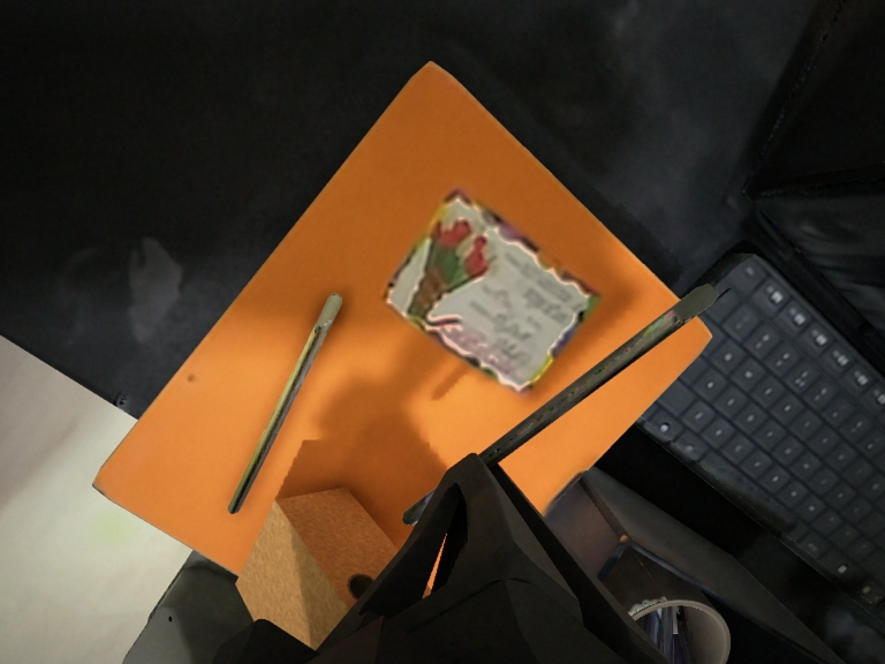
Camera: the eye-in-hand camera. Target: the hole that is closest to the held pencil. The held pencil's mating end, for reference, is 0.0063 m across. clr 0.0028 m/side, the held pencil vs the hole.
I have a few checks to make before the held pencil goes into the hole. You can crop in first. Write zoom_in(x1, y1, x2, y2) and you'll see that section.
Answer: zoom_in(280, 480, 460, 660)
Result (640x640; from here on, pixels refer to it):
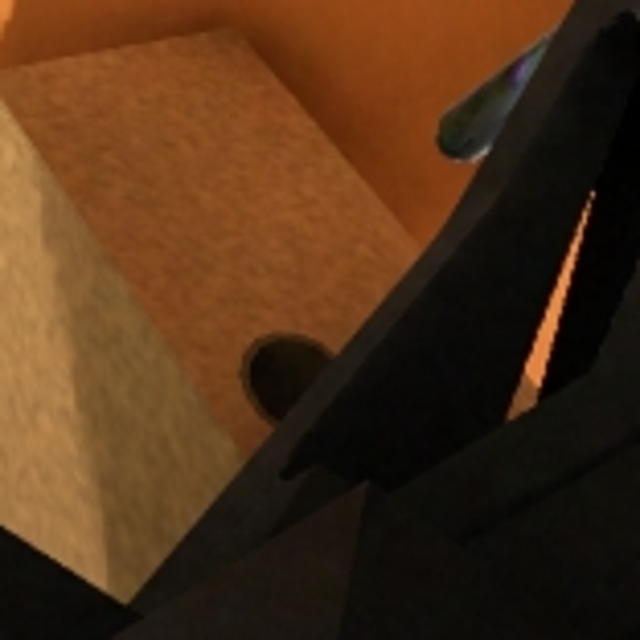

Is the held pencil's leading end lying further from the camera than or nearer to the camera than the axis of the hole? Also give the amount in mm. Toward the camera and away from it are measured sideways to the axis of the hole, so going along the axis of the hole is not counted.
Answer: 5 mm further

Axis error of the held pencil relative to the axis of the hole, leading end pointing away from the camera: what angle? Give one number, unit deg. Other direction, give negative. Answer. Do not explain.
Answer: 5

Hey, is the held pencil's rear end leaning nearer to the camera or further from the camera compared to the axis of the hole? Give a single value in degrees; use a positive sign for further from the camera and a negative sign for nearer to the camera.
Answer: -5

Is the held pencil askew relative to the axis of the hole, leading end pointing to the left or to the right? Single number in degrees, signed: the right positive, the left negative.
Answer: -21

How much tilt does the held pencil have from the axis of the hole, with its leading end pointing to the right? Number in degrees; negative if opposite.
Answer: -21

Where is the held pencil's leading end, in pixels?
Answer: (446, 145)

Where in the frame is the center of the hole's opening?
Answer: (300, 384)

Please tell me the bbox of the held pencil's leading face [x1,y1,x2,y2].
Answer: [428, 122, 464, 168]

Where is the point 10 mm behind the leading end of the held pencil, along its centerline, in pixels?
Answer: (511, 97)

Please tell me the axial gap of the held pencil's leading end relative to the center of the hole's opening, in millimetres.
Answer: 31

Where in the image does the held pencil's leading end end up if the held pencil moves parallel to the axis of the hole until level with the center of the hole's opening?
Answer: (328, 365)
